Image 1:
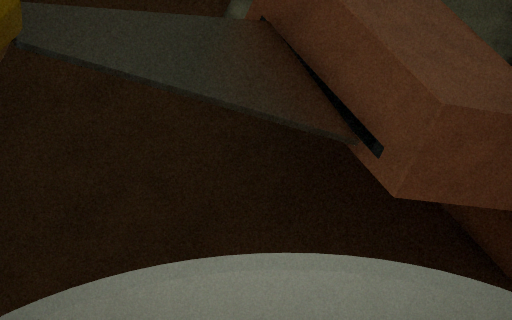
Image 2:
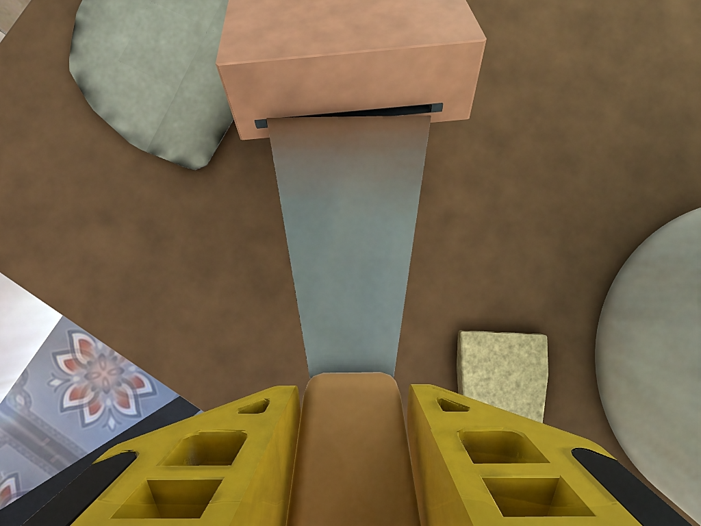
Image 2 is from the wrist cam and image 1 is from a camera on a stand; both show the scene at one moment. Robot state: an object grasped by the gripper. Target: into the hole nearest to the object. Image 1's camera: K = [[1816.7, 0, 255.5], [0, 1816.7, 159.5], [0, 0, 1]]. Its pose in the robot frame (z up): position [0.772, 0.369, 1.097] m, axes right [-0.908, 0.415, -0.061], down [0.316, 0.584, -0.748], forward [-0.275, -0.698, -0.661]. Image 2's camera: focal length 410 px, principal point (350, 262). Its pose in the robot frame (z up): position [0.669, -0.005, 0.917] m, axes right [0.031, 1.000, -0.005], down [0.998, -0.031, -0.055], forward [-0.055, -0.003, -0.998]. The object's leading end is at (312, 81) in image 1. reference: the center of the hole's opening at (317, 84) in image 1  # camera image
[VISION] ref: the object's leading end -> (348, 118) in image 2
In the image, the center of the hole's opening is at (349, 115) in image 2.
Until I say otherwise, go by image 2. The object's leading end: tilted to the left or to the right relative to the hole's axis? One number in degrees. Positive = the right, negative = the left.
+4
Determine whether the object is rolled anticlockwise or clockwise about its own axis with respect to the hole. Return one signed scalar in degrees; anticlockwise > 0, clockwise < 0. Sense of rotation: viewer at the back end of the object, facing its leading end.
-2
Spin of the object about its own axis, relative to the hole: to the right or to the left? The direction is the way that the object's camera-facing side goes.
right
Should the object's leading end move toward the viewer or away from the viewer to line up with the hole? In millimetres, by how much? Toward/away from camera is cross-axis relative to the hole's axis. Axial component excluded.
away, 0.5 mm
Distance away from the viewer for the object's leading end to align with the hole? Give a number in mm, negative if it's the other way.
+0.5
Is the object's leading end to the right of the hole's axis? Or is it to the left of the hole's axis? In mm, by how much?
left, 0.3 mm
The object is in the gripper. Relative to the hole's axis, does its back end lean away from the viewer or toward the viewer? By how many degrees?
0 degrees
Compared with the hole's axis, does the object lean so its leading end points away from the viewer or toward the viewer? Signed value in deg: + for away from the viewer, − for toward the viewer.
0
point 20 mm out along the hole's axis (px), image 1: (264, 75)
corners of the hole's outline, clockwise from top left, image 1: (268, 22), (376, 139), (371, 150), (263, 32)
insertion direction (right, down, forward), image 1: [0.78, 0.10, 0.62]
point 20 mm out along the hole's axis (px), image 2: (353, 150)
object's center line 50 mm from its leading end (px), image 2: (350, 219)
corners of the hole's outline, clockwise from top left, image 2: (265, 119), (432, 104), (431, 112), (267, 127)
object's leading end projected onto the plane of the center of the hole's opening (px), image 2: (348, 114)
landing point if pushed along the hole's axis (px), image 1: (317, 82)
